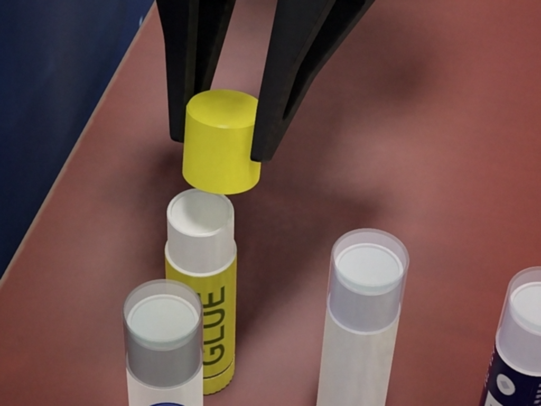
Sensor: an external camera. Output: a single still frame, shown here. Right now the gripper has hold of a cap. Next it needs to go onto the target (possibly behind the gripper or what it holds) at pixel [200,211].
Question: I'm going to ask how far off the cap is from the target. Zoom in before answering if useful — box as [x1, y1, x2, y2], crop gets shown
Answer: [60, 30, 290, 260]
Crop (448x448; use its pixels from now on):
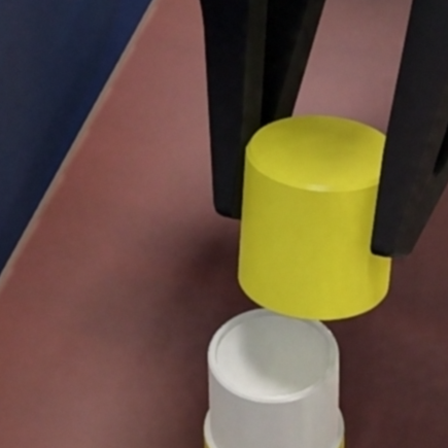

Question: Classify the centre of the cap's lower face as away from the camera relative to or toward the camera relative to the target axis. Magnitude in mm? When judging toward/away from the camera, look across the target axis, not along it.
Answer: 0 mm

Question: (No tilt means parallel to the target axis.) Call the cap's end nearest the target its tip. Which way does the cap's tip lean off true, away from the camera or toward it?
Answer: Toward

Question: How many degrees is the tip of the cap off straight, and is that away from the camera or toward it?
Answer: 14.0°, toward the camera
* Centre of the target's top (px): (273, 352)
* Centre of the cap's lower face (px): (313, 280)
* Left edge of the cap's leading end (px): (238, 276)
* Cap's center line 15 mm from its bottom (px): (319, 202)
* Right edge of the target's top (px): (339, 352)
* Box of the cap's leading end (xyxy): [238, 242, 387, 320]
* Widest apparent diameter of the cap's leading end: 150 px
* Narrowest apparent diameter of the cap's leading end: 77 px
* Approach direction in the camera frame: [-0.03, 0.69, 0.72]
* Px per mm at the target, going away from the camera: 4.2
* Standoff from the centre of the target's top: 17 mm
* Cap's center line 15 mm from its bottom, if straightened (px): (314, 215)
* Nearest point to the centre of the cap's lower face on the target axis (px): (273, 281)
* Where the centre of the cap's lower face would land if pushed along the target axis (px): (312, 352)
